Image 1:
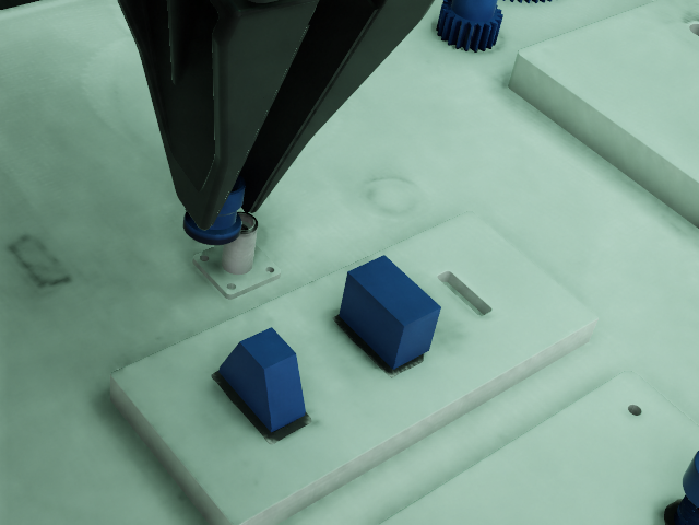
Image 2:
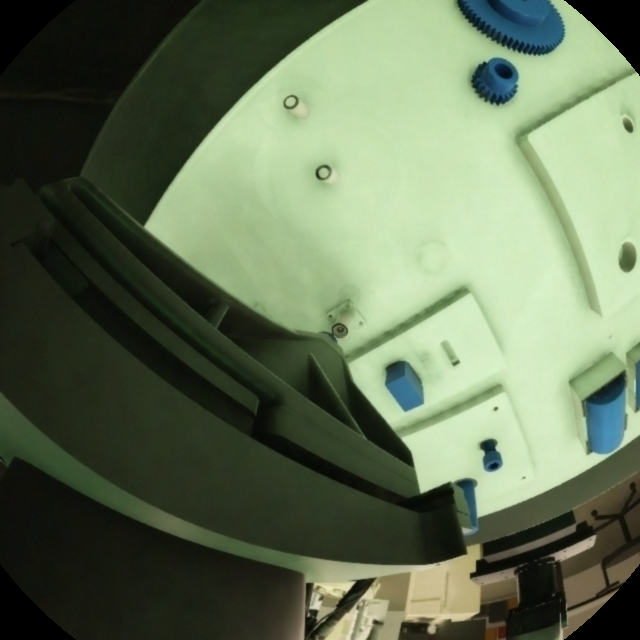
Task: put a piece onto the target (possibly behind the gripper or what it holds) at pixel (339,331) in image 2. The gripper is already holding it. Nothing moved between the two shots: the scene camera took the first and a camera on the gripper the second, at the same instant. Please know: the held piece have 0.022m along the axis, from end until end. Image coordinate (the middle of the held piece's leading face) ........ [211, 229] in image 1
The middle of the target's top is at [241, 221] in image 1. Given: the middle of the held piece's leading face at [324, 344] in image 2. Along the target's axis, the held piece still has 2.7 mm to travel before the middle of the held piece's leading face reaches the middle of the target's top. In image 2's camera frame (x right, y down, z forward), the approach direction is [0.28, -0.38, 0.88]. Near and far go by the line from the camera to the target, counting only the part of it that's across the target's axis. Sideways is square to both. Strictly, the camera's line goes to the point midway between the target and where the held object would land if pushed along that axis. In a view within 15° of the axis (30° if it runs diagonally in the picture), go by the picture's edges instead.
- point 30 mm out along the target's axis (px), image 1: [252, 126]
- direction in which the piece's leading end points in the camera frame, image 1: [-0.18, 0.80, 0.58]
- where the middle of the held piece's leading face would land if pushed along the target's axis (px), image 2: [325, 341]
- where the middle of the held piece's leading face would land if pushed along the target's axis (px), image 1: [211, 237]

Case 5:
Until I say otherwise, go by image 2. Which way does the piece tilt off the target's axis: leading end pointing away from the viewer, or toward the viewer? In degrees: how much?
away, 7°

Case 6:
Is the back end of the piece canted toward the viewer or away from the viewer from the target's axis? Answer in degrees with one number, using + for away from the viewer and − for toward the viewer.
-7

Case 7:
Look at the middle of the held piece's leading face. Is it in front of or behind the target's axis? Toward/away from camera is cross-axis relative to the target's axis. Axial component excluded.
behind

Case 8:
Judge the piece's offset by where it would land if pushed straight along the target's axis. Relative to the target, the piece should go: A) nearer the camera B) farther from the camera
A

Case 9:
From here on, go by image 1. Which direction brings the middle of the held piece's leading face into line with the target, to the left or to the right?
right

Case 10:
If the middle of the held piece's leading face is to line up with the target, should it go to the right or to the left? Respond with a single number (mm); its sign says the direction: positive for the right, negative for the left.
7

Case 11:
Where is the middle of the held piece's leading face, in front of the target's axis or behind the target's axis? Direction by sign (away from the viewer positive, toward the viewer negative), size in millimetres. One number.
-7

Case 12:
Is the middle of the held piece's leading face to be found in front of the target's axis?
yes
